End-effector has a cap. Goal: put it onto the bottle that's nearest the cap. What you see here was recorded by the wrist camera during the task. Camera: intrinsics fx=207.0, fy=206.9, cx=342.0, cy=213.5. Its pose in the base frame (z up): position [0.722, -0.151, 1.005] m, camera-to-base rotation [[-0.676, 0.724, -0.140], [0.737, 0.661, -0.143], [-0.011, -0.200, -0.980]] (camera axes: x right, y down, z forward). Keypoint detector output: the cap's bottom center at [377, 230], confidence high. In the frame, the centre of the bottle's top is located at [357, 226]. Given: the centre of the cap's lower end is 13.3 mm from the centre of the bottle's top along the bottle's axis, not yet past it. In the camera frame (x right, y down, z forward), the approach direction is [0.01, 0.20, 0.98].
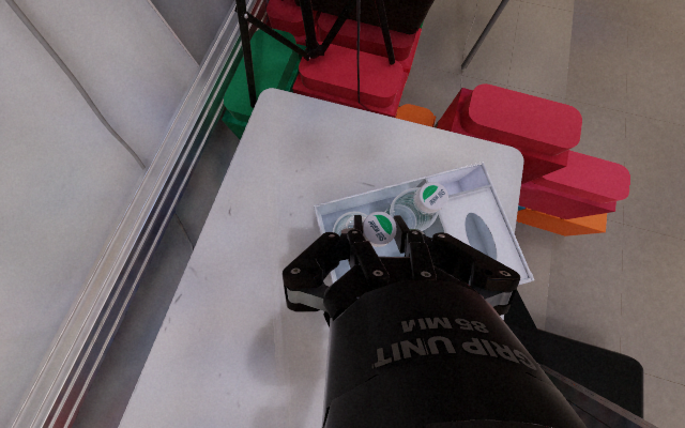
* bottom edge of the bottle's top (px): [357, 238]
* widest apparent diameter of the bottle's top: 24 px
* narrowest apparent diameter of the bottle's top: 23 px
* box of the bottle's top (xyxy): [345, 214, 369, 238]
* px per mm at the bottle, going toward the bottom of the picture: 0.9
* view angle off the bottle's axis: 9°
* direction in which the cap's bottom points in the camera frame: [0.02, 0.24, 0.97]
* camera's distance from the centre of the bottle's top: 22.2 cm
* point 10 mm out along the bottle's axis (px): [358, 224]
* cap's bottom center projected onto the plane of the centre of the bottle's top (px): [375, 231]
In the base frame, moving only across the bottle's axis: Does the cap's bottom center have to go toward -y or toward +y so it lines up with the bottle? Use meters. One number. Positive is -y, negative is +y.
0.0182
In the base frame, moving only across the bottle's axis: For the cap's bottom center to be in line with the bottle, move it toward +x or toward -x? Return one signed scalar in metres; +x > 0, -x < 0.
0.0084
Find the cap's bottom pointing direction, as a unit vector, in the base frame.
[0.03, 0.04, -1.00]
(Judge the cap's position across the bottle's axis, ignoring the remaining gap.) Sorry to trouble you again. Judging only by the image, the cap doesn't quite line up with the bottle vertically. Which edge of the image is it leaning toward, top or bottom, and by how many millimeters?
Bottom, 6.1 mm
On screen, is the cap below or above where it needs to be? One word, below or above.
below
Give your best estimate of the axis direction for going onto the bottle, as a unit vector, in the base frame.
[0.00, 0.00, -1.00]
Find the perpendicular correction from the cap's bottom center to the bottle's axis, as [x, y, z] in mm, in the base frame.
[8.4, -18.2, 0.0]
